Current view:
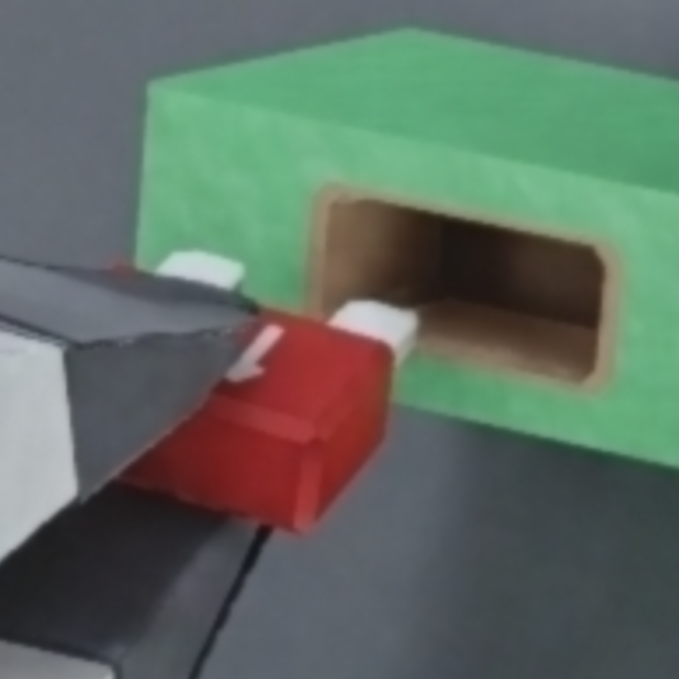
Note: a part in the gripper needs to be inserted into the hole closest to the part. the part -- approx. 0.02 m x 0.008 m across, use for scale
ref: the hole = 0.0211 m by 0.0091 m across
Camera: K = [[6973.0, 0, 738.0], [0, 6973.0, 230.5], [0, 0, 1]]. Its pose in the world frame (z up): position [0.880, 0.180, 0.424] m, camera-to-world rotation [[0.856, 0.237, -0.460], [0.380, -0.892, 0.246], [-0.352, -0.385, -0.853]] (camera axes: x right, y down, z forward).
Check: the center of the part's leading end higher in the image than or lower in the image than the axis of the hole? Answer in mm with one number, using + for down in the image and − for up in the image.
-2.7

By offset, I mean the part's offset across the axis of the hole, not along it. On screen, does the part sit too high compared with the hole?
Yes

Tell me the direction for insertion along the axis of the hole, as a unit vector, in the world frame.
[0.00, 0.52, -0.86]

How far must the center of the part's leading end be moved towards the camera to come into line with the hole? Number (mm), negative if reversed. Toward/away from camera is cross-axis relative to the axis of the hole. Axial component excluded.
8.0

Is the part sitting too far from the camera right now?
Yes

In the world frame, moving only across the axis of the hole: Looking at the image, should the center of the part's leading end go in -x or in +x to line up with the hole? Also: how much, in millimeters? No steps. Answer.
8.3 mm +x

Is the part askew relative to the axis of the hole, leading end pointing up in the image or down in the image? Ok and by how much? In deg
18° up

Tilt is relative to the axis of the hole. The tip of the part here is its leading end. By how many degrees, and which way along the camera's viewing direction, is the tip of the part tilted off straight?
6° away from the camera

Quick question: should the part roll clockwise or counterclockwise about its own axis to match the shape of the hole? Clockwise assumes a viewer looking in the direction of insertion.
Counterclockwise

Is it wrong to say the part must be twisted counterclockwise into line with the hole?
No

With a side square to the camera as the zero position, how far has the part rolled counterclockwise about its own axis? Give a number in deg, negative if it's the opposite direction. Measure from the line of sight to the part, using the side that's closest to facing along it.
30

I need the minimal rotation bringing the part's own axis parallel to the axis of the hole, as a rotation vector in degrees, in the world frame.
[-14, -11, -7]

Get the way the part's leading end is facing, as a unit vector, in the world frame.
[-0.22, 0.69, -0.69]

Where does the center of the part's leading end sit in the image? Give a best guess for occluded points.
(306, 284)

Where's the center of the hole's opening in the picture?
(461, 287)

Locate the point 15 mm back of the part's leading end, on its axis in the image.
(218, 383)

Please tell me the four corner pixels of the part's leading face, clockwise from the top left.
(192, 241), (423, 309), (420, 328), (190, 260)

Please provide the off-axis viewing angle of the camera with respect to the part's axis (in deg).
33

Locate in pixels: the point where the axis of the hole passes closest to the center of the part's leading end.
(416, 299)

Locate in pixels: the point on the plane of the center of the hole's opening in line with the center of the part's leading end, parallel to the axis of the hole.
(351, 273)
